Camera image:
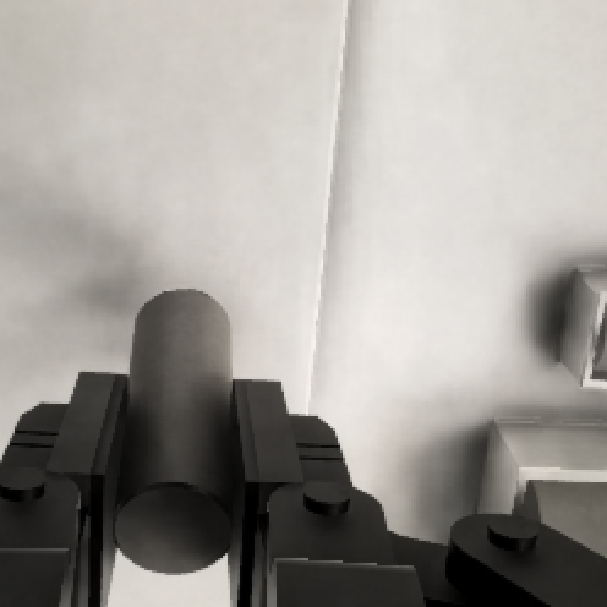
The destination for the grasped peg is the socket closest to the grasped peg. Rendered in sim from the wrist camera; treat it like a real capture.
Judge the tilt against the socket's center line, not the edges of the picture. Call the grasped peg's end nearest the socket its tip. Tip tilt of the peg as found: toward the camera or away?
As found, the tip is tilted 10.6° toward the camera.

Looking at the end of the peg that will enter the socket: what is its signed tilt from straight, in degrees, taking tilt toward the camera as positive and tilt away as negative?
10.6°

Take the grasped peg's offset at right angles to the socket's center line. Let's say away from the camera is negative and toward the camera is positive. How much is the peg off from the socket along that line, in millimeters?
+6 mm

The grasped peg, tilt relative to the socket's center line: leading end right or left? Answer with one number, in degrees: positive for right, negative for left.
0.8
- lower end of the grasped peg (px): [182, 330]
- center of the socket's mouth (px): [182, 333]
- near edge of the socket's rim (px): [183, 288]
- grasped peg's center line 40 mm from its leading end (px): [175, 486]
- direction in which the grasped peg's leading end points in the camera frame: [0.01, -0.56, 0.83]
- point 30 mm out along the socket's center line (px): [180, 404]
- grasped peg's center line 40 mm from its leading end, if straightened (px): [180, 439]
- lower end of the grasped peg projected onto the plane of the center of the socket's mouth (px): [183, 301]
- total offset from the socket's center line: 6 mm
